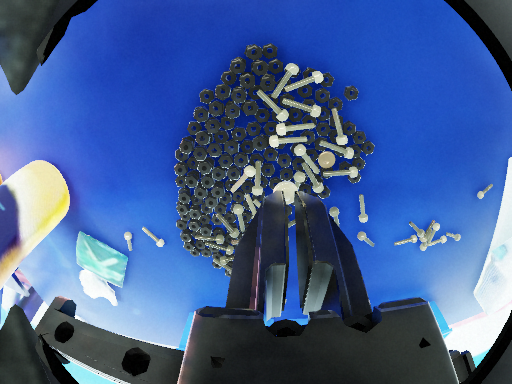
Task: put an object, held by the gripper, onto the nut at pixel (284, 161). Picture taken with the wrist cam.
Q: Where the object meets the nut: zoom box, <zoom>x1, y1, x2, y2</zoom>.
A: <zoom>230, 130, 330, 230</zoom>
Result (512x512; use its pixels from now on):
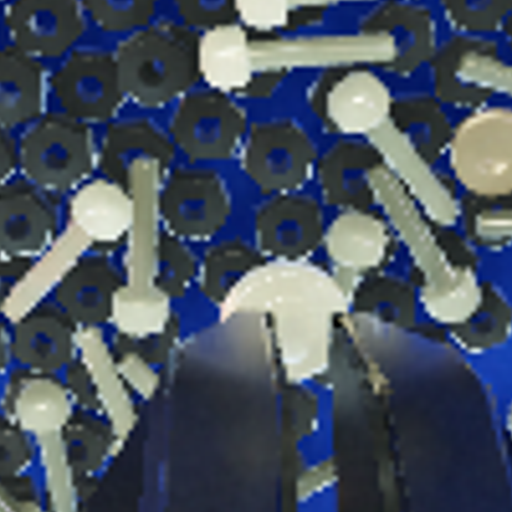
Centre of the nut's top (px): (279,161)
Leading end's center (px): (285,318)
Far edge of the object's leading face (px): (294,372)
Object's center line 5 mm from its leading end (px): (288,344)
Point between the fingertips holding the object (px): (287,347)
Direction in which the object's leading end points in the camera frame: [0.05, -0.46, 0.89]
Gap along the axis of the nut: 26.3 mm
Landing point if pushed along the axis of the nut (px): (267,206)
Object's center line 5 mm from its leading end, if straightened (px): (289,345)
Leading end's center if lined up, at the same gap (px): (300,266)
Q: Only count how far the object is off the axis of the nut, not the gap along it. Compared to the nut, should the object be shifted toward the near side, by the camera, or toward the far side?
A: Toward the near side, 5.0 mm.
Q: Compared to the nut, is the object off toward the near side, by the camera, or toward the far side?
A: Toward the far side, 5.0 mm.
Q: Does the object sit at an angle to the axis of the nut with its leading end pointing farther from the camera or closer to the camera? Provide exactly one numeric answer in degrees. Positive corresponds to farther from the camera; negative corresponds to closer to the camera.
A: +1
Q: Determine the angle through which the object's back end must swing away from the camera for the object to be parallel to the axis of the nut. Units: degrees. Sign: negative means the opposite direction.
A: +1
